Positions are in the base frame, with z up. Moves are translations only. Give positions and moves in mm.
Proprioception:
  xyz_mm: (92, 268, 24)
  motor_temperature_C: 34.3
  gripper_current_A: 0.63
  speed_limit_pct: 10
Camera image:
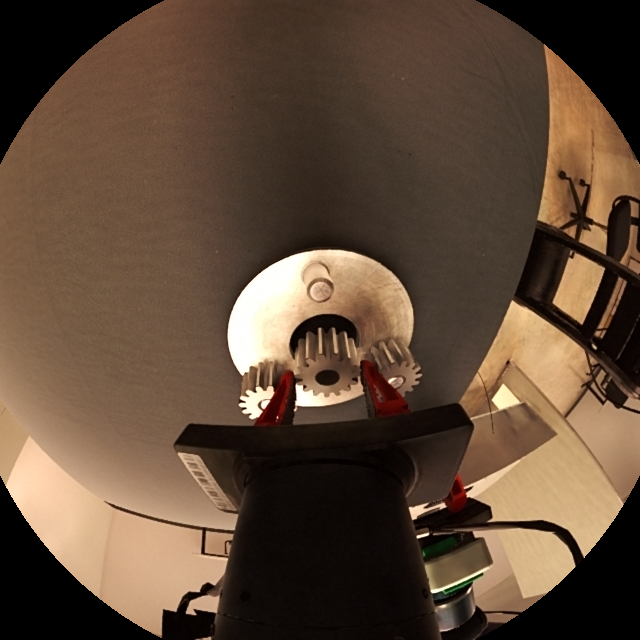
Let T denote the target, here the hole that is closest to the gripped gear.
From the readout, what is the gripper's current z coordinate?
24 mm
